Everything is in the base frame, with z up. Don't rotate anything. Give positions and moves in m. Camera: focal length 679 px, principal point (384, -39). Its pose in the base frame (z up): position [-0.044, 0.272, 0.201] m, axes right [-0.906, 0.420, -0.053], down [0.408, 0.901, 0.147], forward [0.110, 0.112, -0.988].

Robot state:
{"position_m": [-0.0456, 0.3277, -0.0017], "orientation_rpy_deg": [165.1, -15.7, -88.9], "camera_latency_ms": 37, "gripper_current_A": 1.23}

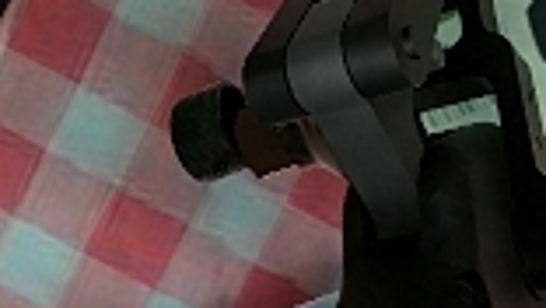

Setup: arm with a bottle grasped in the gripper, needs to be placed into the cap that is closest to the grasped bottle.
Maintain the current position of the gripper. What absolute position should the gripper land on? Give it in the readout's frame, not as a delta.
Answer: [-0.0456, 0.3277, -0.0017]
